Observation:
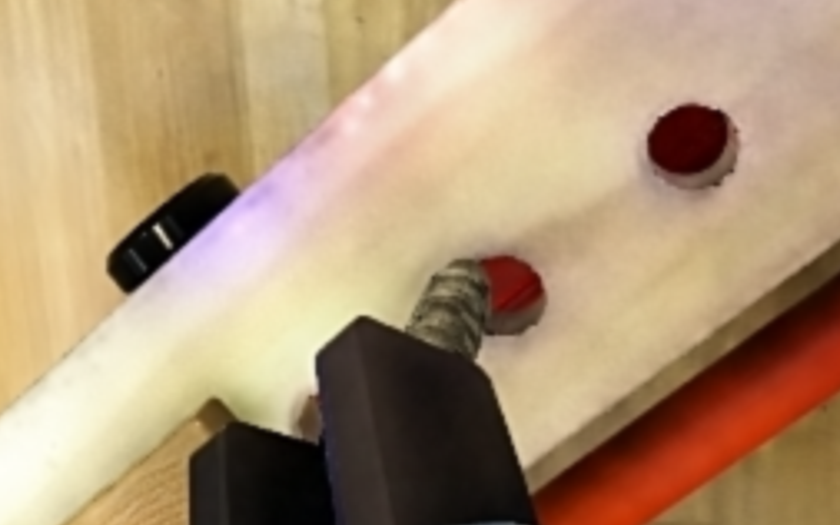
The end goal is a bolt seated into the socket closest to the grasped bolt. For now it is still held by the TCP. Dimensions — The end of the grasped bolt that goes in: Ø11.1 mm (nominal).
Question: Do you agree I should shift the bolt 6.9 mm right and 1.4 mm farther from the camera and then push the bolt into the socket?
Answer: No. Tilt the bolt's rear end 5° closer to the camera, pivoting on its leading end. Then make that move, and guide it straight in.
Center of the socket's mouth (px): (503, 297)
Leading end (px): (465, 279)
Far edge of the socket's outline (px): (491, 334)
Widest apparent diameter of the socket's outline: 83 px
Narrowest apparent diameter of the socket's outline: 78 px
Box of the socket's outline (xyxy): [462, 257, 544, 336]
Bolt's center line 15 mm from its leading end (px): (449, 321)
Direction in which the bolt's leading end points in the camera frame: [0.20, -0.23, 0.95]
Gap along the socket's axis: 0.9 mm
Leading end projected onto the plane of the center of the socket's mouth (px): (466, 277)
